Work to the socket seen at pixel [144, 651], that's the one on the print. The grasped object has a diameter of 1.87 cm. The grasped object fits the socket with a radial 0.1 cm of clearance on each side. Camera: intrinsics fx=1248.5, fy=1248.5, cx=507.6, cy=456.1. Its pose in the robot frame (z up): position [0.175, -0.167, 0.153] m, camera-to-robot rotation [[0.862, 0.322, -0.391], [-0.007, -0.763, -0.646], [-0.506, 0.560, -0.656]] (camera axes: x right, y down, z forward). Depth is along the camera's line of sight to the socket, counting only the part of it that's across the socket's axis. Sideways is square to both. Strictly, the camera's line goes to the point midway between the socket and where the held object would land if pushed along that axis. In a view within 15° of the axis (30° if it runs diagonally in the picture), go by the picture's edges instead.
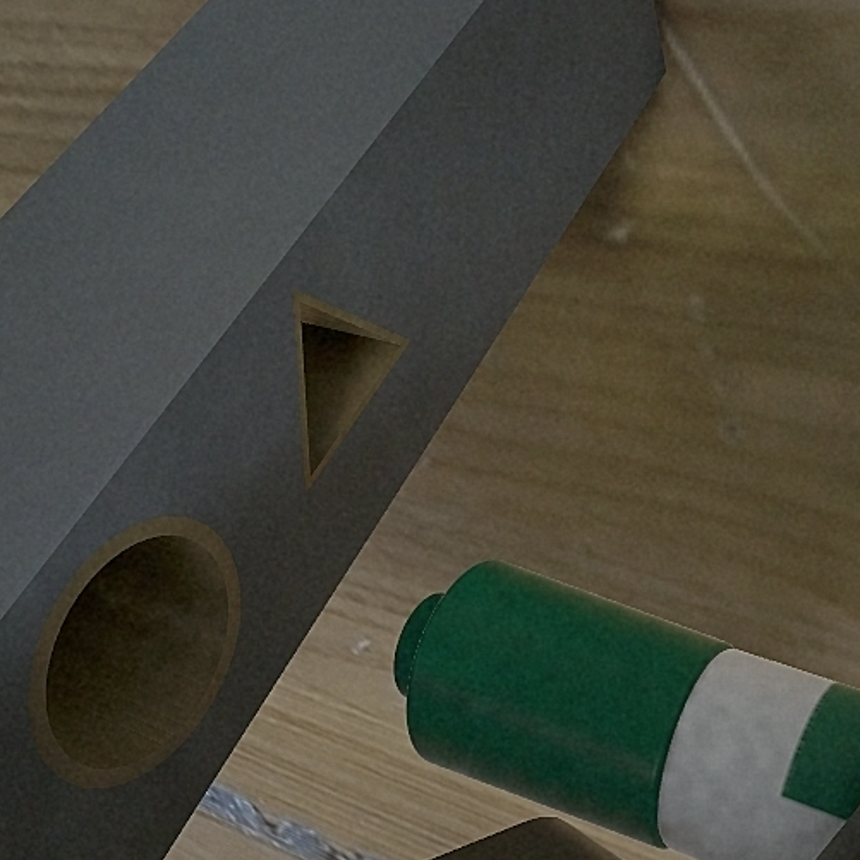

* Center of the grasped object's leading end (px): (424, 644)
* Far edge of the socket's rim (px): (214, 674)
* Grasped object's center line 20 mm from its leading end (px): (621, 717)
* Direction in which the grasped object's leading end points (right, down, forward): [-0.85, -0.23, 0.47]
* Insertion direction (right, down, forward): [-0.86, -0.23, 0.46]
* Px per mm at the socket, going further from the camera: 7.7
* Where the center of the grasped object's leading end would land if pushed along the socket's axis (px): (274, 589)
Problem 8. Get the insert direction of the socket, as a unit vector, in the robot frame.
[-0.99, -0.12, 0.00]
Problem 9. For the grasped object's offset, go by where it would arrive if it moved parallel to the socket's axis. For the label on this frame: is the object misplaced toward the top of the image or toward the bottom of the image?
Top
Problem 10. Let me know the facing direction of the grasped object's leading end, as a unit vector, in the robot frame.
[-0.99, -0.12, -0.01]
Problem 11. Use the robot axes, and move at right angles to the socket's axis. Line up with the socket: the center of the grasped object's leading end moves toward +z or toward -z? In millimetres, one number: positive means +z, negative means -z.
16
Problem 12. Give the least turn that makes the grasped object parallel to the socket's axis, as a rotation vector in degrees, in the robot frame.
[0, 0, 0]
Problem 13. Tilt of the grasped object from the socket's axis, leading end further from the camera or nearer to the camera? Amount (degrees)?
0°
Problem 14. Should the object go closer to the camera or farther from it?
Closer
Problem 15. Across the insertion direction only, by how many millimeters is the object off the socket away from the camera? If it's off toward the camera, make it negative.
+14 mm
